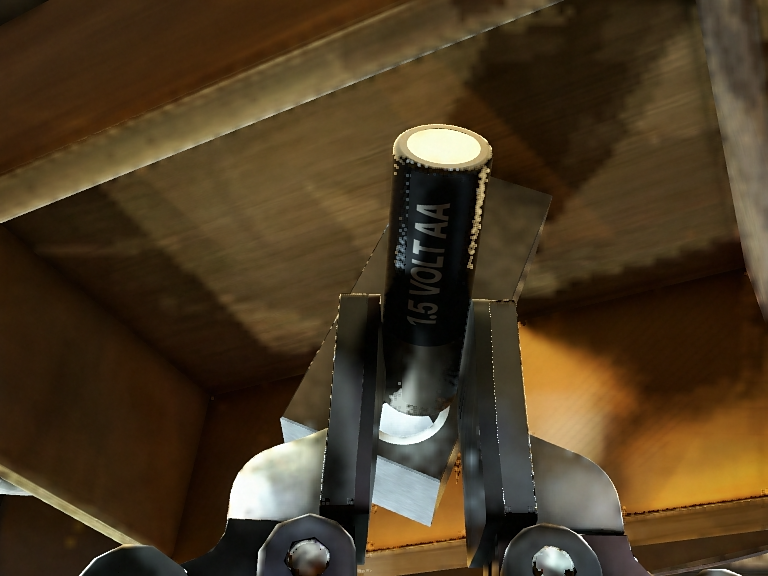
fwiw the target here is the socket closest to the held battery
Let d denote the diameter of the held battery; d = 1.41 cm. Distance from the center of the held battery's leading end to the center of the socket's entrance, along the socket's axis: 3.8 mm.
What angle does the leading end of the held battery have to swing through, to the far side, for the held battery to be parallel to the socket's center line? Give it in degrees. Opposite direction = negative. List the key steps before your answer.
Leading end at (416, 393)
50 mm back along its center line: (443, 148)
If it were straight, that would be at (440, 207)
The difference has a component of 67.6 px to the far side
At about 5.31 px/mm, that's 67.6 / 5.31 = 12.7 mm
Its tail end leans asin(12.7 / 50) = 15° that way, so its leading end points to the near side
Answer: +15

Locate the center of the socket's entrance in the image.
(401, 400)

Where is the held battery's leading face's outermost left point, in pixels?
(379, 389)

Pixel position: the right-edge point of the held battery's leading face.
(454, 397)

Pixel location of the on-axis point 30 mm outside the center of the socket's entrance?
(410, 308)

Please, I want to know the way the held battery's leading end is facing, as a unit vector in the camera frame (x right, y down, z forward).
[-0.05, 0.78, 0.63]

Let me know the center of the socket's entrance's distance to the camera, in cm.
14.4 cm

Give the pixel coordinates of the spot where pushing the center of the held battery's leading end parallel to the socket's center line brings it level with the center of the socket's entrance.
(415, 403)

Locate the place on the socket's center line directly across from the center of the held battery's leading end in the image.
(402, 390)

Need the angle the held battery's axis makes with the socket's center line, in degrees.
15°
